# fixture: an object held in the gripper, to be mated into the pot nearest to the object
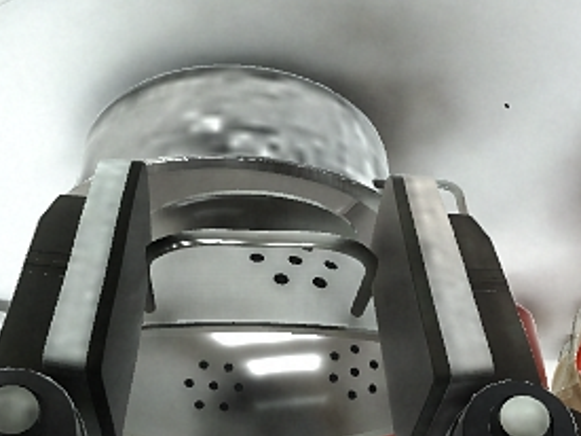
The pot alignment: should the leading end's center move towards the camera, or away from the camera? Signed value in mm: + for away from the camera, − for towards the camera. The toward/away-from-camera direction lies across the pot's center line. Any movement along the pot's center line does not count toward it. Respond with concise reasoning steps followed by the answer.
Leading end at (245, 251), pot at (230, 269)
Gap along the axis ≈ 3.7 mm
Pushed straight in, it lands at (245, 239)
Its miss has a component of 30.7 px towards the camera
Scale that way ≈ 1.86 px/mm
Offset = 30.7 / 1.86 = 16.5 mm
Answer: 16.5
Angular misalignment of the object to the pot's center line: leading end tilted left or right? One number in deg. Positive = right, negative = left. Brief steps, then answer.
Leading end at (245, 251)
30 mm back along its center line: (246, 365)
If it were straight, that would be at (243, 364)
The difference has a component of 2.6 px right
At about 4.5 px/mm, that's 2.6 / 4.5 = 0.6 mm
Its rear end leans asin(0.6 / 30) = 1° that way, so its leading end points left
Answer: -1
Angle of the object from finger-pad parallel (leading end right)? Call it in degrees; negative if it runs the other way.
-1
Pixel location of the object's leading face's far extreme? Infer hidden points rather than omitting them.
(243, 298)
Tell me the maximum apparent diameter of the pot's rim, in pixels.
337 px
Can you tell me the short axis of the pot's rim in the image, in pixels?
162 px
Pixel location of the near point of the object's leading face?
(248, 190)
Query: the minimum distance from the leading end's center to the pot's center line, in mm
16.8 mm
